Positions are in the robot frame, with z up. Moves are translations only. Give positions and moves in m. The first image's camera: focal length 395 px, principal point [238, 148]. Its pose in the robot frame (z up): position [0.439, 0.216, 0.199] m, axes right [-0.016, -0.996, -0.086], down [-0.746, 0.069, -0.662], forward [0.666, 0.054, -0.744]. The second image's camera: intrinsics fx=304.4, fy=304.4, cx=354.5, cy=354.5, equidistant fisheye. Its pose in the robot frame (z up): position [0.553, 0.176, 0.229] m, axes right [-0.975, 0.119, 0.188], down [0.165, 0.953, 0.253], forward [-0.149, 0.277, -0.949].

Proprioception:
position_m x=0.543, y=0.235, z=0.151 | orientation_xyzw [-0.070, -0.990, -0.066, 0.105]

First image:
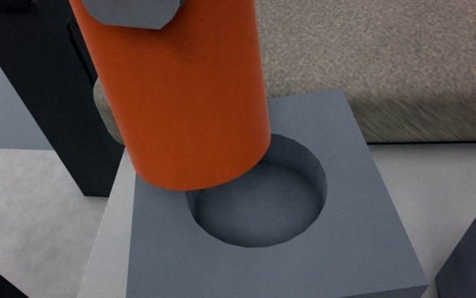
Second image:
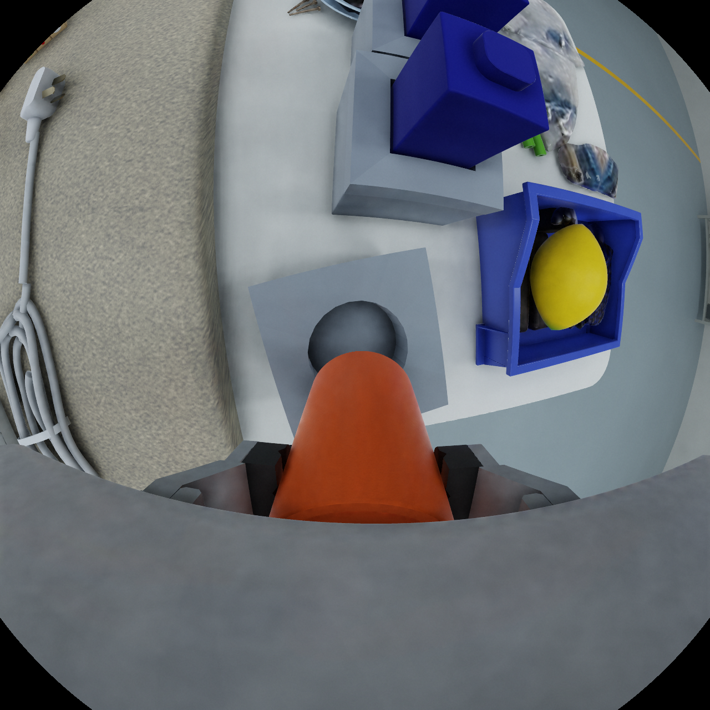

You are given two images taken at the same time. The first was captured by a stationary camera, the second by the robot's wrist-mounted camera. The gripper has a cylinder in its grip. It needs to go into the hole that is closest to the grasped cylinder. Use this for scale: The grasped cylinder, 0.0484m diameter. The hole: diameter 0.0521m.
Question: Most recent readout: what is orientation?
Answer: [-0.070, -0.990, -0.066, 0.105]
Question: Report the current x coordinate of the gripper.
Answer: 0.543
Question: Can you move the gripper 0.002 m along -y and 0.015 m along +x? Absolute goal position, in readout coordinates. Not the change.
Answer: x=0.558, y=0.233, z=0.151
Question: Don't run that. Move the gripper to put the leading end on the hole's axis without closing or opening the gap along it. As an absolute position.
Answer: x=0.538, y=0.217, z=0.151
